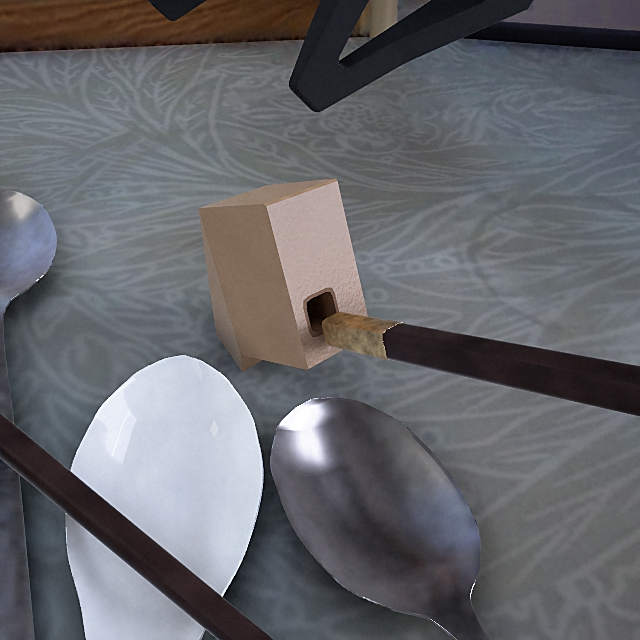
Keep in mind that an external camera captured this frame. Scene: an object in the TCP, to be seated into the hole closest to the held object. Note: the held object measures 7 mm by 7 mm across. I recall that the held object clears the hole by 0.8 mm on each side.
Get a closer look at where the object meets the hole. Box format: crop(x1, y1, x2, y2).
crop(300, 250, 440, 390)
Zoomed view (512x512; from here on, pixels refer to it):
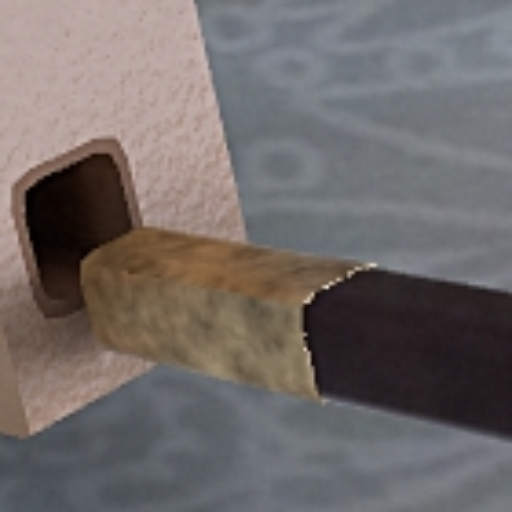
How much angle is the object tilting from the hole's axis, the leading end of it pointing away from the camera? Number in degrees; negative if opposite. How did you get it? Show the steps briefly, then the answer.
If it were straight, the object would be seen about 42° from end-on
It's seen about 39° from end-on
Its tail end leans 42 - 39 = 3° toward the camera, so its leading end points away from the camera
=> 3
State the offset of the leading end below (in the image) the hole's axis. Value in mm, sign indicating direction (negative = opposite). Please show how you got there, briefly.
Leading end at (118, 286), hole at (80, 227)
Gap along the axis ≈ 1.8 mm
Pushed straight in, it lands at (99, 283)
Its miss has a component of 53.2 px down in the image
Scale that way ≈ 15.19 px/mm
Offset = 53.2 / 15.19 = 3.5 mm
=> 3.5
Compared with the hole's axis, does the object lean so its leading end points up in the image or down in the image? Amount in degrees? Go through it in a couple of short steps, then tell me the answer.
Leading end at (118, 286)
30 mm back along its center line: (448, 353)
If it were straight, that would be at (466, 338)
The difference has a component of 17.3 px down in the image
At about 17.69 px/mm, that's 17.3 / 17.69 = 1.0 mm
Its tail end leans asin(1.0 / 30) = 2° that way, so its leading end points up in the image
=> Up, 2°
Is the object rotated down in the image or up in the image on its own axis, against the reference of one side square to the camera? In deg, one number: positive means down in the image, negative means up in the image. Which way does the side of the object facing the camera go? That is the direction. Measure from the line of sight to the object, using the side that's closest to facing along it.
32
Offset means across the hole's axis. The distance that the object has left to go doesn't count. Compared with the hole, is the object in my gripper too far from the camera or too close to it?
It's too far from the camera.
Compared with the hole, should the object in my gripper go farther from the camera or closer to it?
It should go closer to the camera.
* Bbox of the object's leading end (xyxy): [64, 217, 169, 356]
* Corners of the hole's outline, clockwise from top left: (17, 189), (113, 143), (141, 263), (48, 312)
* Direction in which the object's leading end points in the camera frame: [-0.61, -0.12, 0.79]
